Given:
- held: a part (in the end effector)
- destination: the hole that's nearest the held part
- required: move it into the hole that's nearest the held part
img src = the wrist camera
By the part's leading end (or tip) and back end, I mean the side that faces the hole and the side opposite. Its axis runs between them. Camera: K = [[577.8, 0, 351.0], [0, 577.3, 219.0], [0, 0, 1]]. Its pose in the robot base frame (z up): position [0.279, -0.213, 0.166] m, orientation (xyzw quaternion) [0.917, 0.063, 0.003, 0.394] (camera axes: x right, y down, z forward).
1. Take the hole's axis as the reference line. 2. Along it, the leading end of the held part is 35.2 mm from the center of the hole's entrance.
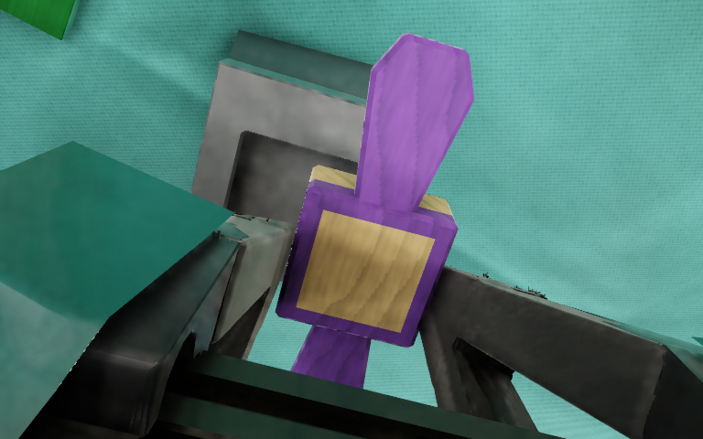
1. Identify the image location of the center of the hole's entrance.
[286, 203]

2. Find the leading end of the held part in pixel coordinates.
[363, 241]

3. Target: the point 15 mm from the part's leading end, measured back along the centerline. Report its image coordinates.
[363, 272]

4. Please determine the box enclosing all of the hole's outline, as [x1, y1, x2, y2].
[214, 129, 362, 272]

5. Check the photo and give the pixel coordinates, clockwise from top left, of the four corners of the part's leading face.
[314, 161], [449, 198], [406, 313], [282, 282]

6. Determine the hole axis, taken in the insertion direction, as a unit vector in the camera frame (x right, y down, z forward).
[-0.01, -0.32, 0.95]

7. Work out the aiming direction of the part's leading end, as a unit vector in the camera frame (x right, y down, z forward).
[0.01, -0.39, 0.92]

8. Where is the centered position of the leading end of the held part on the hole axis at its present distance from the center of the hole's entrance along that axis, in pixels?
[273, 248]

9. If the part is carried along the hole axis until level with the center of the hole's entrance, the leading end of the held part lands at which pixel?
[359, 198]

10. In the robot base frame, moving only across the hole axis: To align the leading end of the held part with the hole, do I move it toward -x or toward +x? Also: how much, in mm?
-x, 20.6 mm

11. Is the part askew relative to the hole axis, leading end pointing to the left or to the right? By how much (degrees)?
right, 1.1 deg

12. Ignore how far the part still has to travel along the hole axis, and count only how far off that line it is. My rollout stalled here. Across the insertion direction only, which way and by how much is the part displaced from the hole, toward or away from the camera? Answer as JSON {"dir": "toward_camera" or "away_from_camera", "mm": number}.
{"dir": "toward_camera", "mm": 4.1}

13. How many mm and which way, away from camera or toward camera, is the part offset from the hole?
4.1 mm toward the camera.

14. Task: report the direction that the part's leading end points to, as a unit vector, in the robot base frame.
[0.02, -0.40, -0.92]

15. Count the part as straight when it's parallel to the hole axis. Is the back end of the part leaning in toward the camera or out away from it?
away

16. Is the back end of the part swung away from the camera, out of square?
Yes

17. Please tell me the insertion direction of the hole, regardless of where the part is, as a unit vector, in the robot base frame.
[0.00, -0.46, -0.89]

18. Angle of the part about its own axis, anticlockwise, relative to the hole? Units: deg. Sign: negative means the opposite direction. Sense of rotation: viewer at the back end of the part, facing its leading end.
1.0
